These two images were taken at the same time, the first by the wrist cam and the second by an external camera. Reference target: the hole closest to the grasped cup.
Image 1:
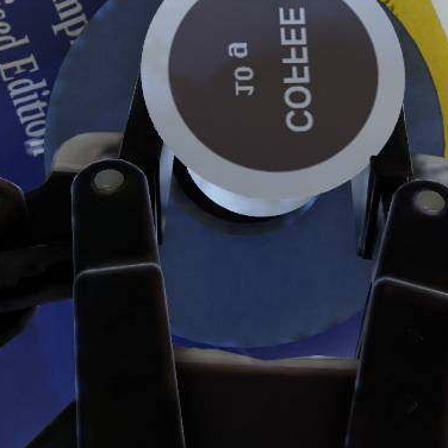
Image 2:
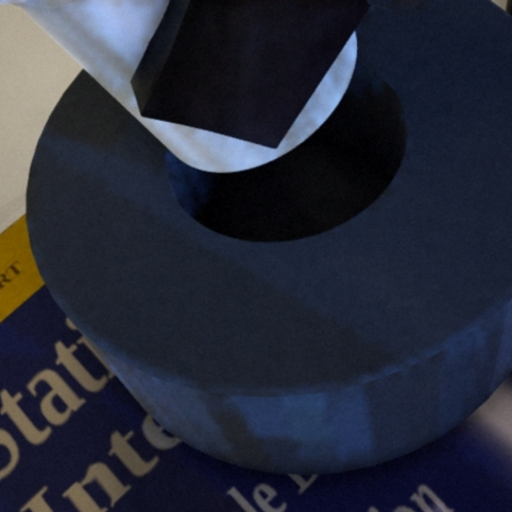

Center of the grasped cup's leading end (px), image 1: (260, 138)
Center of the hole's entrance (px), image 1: (244, 145)
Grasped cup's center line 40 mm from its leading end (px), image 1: (271, 81)
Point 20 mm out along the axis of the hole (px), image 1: (243, 146)
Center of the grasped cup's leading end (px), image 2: (255, 82)
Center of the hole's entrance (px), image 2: (282, 140)
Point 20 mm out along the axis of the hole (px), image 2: (264, 57)
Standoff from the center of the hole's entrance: 12.0 mm
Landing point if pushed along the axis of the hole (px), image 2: (267, 129)
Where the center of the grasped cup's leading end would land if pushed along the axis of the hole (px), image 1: (260, 138)

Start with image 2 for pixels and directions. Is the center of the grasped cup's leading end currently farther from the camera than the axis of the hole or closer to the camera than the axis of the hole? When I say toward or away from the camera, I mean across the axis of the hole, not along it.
Farther

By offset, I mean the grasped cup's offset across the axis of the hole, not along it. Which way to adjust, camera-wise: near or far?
Near.

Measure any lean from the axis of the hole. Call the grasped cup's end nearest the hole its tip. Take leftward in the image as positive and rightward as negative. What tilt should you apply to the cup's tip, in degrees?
16°

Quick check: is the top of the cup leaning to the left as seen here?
Yes.

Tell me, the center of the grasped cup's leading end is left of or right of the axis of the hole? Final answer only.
Left
